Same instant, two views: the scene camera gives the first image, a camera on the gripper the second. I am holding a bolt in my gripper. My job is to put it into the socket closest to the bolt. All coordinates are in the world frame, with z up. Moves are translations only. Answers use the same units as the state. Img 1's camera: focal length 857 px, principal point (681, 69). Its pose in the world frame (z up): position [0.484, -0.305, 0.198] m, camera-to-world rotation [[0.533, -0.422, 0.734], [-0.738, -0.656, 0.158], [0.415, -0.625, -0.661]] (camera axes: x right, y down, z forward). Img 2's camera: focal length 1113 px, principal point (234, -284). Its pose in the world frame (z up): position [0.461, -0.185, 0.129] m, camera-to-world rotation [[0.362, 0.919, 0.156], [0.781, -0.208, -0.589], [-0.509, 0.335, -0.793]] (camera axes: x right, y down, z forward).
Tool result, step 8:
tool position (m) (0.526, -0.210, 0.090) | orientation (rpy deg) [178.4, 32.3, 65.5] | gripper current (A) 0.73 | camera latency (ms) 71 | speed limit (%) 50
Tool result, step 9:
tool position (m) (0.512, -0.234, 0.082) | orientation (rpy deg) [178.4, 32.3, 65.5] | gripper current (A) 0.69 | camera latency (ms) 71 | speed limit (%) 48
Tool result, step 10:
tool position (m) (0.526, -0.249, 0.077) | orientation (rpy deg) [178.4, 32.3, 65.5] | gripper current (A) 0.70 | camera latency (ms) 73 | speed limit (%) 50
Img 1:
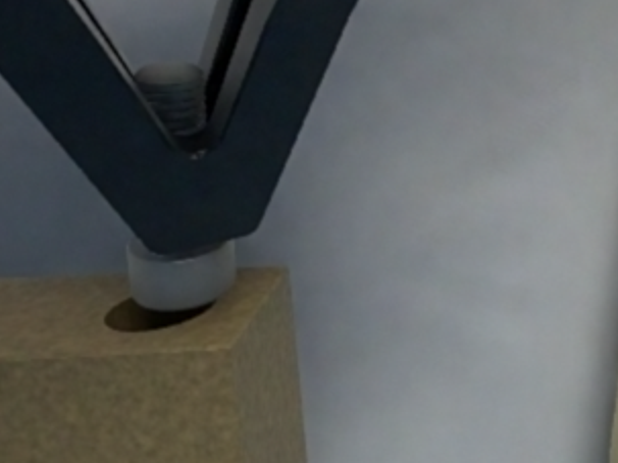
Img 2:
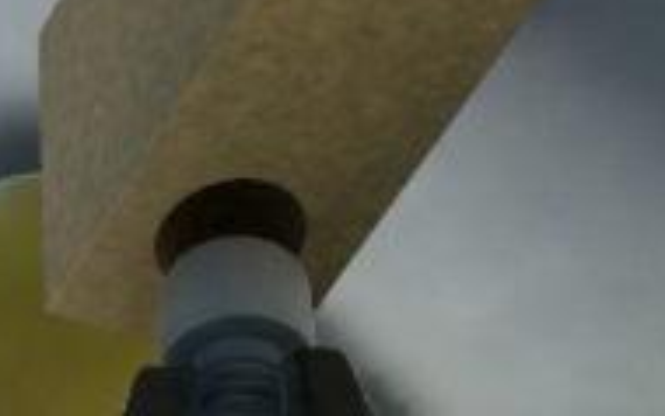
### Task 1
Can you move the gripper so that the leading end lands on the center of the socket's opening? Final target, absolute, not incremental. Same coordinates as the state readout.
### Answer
(0.523, -0.249, 0.075)
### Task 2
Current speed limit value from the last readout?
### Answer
50%
